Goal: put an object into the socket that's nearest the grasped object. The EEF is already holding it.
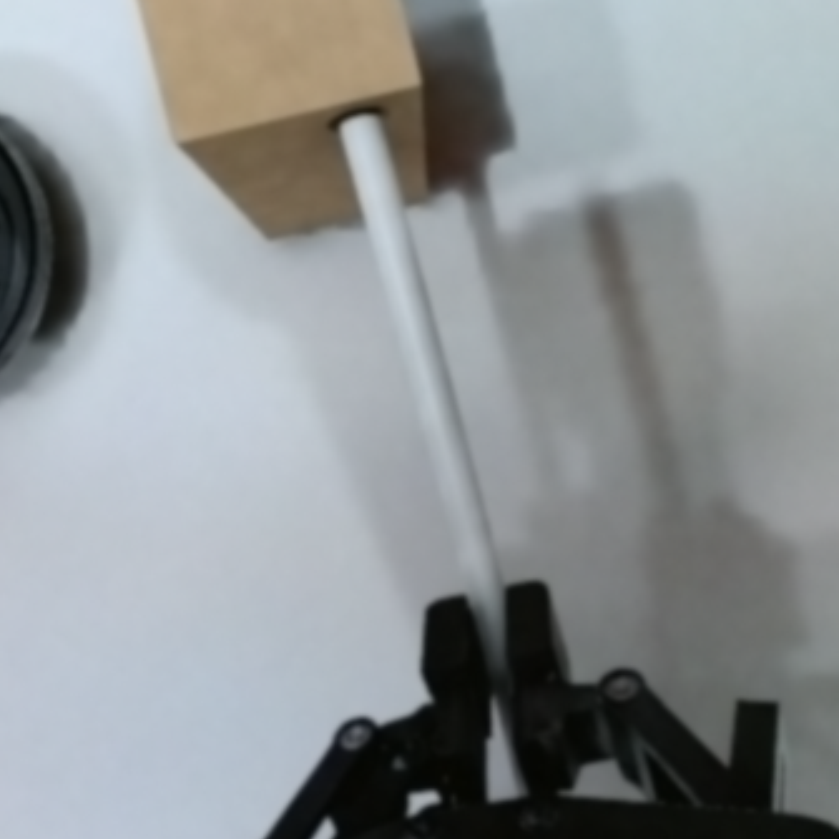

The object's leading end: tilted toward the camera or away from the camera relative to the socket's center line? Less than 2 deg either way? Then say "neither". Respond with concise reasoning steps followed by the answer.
If it were straight, the object would be seen about 71° from end-on
It's seen about 72° from end-on
Its back end leans 72 - 71 = 1° away from the camera, so its leading end points toward the camera
Answer: neither
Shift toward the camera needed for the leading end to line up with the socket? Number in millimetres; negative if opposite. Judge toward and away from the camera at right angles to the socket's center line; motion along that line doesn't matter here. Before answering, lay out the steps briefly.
Leading end at x=360, y=123, socket at x=358, y=119
Gap along the axis ≈ 1.8 mm
Pushed straight in, it lands at x=357, y=114
Its miss has a component of 5.7 px toward the camera
Scale that way ≈ 1.83 px/mm
Offset = 5.7 / 1.83 = 3.1 mm
Answer: -3.1
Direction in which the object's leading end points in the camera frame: [-0.25, -0.97, 0.00]
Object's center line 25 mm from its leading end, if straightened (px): x=392, y=253
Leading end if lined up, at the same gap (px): x=361, y=128
